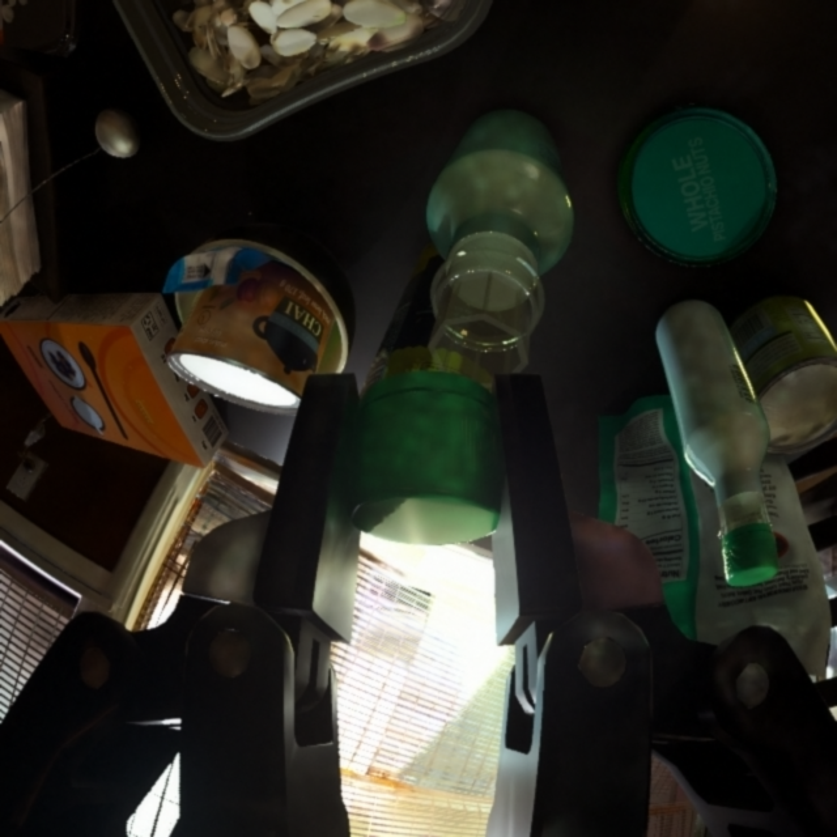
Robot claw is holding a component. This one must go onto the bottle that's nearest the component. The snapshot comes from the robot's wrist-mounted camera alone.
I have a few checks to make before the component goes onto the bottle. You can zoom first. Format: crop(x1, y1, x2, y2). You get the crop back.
crop(200, 250, 590, 640)
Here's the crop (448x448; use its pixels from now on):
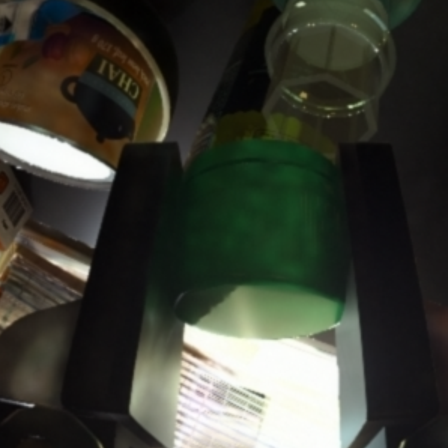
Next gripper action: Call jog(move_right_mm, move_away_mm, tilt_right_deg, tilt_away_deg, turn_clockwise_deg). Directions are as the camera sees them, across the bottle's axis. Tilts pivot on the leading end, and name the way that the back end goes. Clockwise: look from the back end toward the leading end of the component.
jog(6.5, -0.8, -10, -5, 0)
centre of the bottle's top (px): (319, 120)
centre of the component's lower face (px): (262, 190)
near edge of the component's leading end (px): (272, 138)
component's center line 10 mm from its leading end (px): (260, 249)
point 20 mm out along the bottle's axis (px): (303, 210)
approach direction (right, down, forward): [0.21, -0.75, 0.62]
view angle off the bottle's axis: 41 degrees
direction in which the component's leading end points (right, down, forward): [0.04, -0.83, 0.56]
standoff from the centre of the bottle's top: 17.3 mm
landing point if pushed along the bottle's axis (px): (282, 115)
